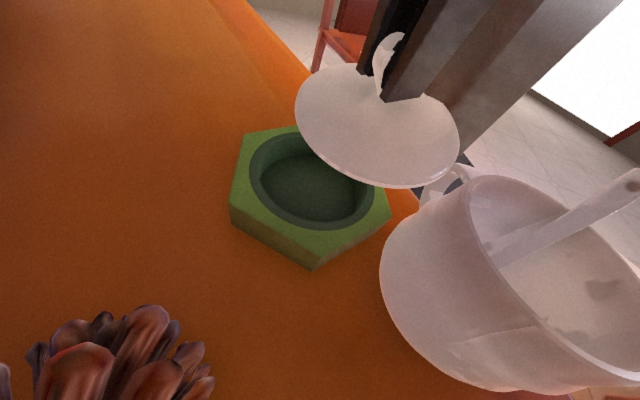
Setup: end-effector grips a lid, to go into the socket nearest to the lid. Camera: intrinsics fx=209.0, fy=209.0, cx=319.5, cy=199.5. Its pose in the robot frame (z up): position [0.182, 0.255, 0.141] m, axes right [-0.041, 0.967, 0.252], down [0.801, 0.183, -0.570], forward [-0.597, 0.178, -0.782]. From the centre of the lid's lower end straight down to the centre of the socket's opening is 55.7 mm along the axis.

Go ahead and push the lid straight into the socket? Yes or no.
No. Swing the lid's back end 3° to the right and 9° further from the camera, pivoting on its leading end. Move the lid 19.0 mm to the left and 7.6 mm further from the camera. Then guide it straight in.
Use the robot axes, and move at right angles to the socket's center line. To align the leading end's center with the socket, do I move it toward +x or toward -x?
-x
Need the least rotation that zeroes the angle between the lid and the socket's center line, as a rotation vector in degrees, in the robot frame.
[-5, -8, 0]
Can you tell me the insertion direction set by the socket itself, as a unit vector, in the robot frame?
[0.00, 0.00, -1.00]
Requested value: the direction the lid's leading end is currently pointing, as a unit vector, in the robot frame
[-0.14, 0.09, -0.99]
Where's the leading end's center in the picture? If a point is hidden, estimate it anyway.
(377, 119)
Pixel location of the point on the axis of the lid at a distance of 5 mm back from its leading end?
(381, 110)
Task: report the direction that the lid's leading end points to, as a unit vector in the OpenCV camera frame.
[-0.16, 0.47, 0.87]
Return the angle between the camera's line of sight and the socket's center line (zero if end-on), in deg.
45°
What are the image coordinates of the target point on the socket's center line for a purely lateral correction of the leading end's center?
(343, 96)
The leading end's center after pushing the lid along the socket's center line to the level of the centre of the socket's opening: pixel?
(338, 192)
